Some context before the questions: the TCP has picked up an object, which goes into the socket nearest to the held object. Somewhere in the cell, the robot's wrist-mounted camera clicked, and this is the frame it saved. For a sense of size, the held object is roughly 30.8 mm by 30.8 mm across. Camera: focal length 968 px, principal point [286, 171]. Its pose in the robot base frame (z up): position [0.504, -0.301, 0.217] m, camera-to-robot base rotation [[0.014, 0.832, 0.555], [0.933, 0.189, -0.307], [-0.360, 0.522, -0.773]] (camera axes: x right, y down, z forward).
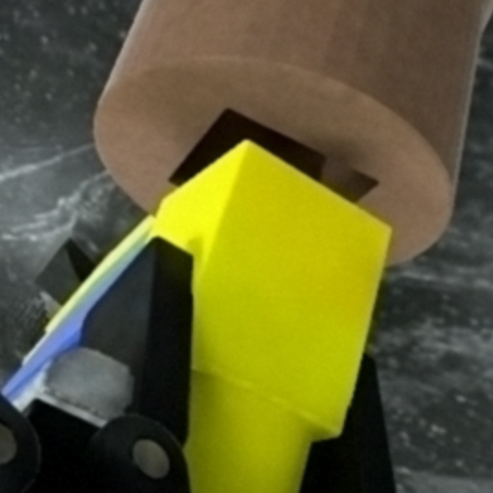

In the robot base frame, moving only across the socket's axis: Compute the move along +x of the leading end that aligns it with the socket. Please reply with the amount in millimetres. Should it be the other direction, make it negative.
8.5
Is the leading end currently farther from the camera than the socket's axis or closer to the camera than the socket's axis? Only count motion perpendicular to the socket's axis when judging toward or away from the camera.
Closer
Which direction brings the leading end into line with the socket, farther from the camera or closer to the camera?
Farther
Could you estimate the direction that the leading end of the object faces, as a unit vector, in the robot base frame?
[-0.36, -0.08, -0.93]
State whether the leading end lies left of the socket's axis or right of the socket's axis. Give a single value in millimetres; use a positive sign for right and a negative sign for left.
2.5
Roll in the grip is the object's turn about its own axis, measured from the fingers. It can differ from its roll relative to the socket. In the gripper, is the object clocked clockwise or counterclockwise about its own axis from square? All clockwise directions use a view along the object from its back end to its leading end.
Counterclockwise
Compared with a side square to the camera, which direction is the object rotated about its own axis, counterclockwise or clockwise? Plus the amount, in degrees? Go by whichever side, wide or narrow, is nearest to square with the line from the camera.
Clockwise, 24°
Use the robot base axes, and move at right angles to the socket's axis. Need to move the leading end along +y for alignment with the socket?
No
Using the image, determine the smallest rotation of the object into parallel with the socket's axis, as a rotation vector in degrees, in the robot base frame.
[-1, 1, 1]
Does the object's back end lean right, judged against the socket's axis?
No
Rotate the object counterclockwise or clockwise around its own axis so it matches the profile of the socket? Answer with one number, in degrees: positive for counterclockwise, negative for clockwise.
8
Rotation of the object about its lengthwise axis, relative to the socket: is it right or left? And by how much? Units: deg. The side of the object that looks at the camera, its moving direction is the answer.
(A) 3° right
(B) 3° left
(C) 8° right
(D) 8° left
C
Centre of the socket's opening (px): [268, 181]
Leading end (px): [273, 213]
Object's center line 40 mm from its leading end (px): [205, 426]
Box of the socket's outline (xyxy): [166, 107, 381, 244]
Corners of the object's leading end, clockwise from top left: [161, 199], [247, 137], [394, 228], [295, 275]
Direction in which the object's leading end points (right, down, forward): [0.26, -0.80, 0.54]
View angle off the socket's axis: 58°
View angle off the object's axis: 60°
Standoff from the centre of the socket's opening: 12.4 mm
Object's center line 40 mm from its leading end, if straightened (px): [212, 428]
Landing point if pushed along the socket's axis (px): [289, 157]
